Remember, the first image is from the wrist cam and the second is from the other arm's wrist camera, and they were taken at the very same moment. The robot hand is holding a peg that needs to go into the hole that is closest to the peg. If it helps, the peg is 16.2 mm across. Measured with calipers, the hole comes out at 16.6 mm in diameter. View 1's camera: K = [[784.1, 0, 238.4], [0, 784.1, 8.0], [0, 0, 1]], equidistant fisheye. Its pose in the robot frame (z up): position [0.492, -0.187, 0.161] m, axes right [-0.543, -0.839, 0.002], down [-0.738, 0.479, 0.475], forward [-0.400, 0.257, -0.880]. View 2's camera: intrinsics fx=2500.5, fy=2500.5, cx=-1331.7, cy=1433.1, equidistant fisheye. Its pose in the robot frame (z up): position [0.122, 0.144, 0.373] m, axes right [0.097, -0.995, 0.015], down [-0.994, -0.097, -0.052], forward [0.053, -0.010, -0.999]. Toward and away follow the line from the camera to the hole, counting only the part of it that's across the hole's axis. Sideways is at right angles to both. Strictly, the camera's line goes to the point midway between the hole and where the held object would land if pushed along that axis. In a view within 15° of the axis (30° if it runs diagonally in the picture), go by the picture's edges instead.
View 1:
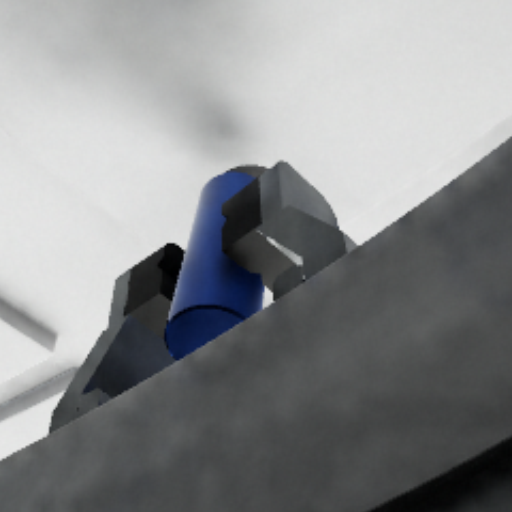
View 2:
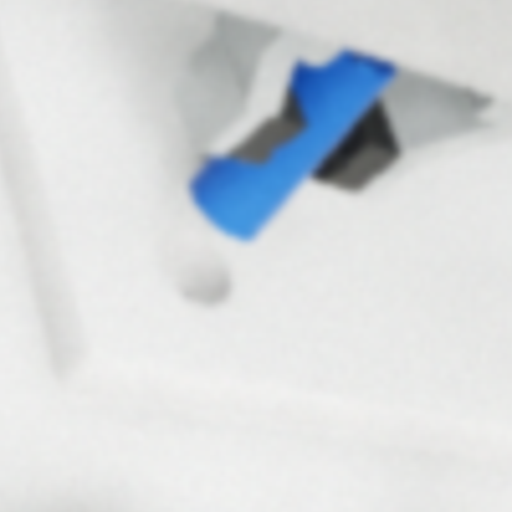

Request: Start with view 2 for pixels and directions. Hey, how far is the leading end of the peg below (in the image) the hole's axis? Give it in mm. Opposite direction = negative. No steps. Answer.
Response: -4.6
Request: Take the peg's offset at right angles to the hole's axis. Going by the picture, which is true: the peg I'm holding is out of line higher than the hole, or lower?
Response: higher
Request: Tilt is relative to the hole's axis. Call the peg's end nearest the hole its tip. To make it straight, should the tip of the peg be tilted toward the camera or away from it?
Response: The tip should be tilted 11° away from the camera.
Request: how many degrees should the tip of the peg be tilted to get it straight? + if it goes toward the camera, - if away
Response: -11°
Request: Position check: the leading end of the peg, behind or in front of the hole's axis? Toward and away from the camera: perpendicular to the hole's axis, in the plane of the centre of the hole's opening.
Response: Behind
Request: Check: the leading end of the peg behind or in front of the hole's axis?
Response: Behind
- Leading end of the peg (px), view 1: [235, 202]
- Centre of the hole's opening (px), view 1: [249, 192]
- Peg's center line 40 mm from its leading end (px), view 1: [216, 311]
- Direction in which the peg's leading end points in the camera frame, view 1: [0.08, -0.27, 0.96]
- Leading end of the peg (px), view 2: [223, 208]
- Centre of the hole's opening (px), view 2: [195, 265]
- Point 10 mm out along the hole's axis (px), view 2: [223, 242]
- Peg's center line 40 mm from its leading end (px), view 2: [336, 72]
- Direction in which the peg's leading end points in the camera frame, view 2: [-0.08, 0.27, 0.96]
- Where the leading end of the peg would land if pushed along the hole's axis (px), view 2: [194, 234]
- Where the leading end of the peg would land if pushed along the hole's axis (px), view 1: [235, 171]
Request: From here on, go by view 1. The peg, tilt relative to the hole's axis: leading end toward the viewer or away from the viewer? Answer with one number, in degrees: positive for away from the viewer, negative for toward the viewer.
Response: 13
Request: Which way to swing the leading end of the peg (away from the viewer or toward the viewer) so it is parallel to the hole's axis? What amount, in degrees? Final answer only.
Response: Toward, 13°
